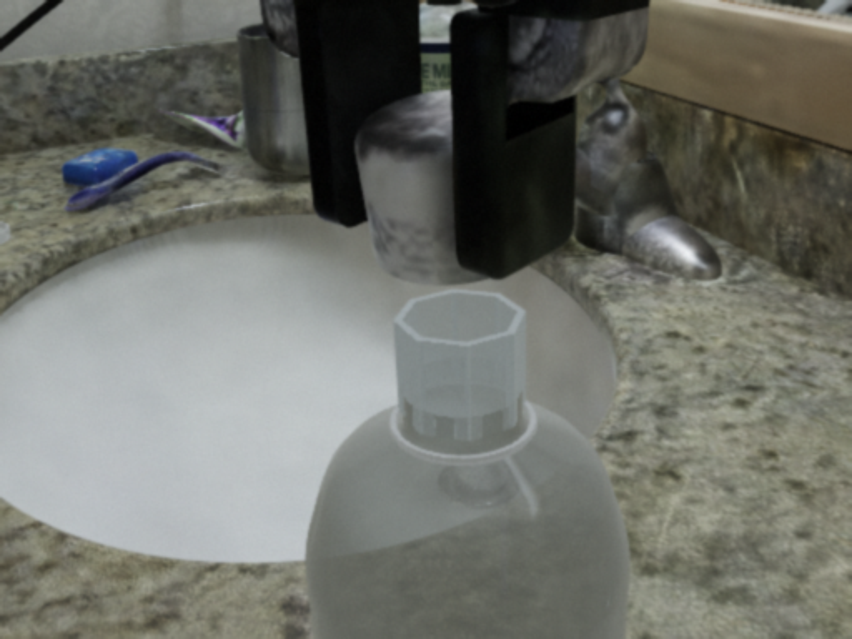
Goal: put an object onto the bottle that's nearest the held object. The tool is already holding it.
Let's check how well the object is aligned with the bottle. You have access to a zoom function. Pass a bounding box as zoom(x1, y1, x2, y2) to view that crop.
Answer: zoom(290, 70, 630, 410)
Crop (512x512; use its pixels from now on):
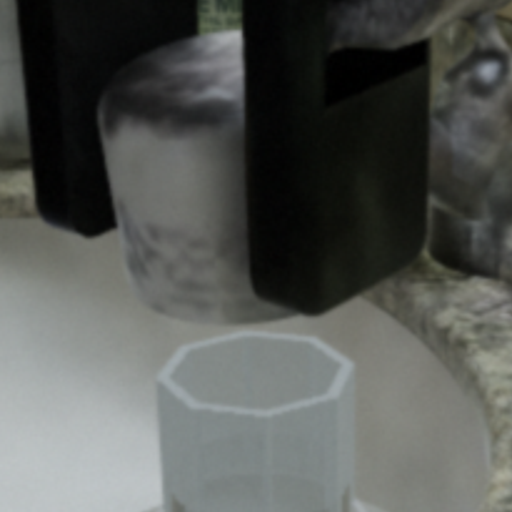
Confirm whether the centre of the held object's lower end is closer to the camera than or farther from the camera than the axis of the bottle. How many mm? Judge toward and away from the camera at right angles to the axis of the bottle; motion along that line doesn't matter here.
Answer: 0.3 mm farther
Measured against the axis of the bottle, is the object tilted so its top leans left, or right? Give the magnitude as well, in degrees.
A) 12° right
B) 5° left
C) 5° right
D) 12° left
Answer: B
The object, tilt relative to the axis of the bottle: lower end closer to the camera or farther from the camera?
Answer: farther
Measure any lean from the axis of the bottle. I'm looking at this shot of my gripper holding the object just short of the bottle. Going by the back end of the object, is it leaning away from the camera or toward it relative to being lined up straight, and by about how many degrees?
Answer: Toward the camera, 7°
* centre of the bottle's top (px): (256, 369)
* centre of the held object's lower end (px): (252, 257)
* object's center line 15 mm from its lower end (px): (236, 134)
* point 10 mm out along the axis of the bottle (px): (253, 290)
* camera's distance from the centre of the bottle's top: 16.7 cm
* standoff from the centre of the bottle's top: 13.9 mm
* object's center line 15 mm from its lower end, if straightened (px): (248, 127)
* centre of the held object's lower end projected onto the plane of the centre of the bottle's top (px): (255, 368)
